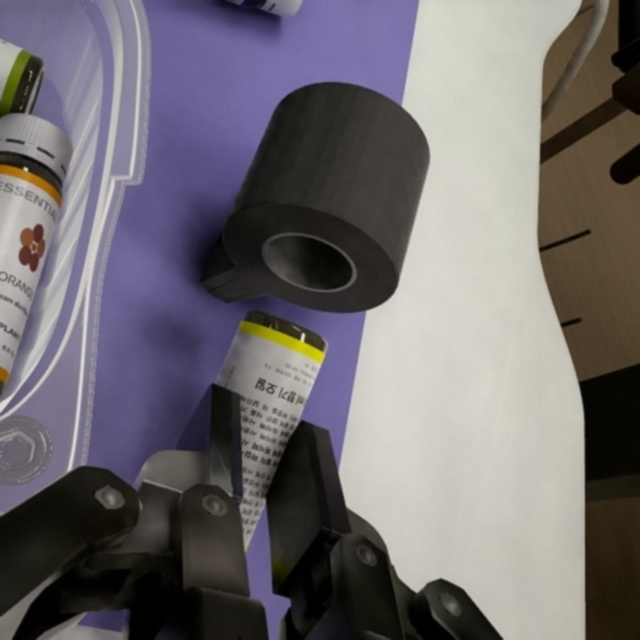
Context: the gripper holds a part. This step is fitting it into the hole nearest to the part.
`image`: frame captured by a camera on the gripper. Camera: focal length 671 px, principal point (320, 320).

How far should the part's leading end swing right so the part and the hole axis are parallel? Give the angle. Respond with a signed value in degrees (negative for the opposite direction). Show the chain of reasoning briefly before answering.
Leading end at (288, 326)
30 mm back along its center line: (245, 432)
If it were straight, that would be at (252, 429)
The difference has a component of 6.2 px left
At about 3.96 px/mm, that's 6.2 / 3.96 = 1.6 mm
Its tail end leans asin(1.6 / 30) = 3° that way, so its leading end points right
=> -3

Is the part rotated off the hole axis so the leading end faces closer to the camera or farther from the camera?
closer

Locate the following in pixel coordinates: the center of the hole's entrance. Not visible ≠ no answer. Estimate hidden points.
(308, 264)

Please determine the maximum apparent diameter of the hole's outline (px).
90

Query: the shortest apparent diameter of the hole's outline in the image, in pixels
48

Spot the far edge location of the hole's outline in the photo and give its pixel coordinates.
(301, 285)

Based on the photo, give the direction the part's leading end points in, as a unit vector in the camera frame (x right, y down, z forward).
[0.37, -0.92, 0.14]

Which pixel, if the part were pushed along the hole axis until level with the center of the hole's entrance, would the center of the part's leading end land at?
(309, 263)

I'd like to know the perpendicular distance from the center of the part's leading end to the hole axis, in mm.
0.3
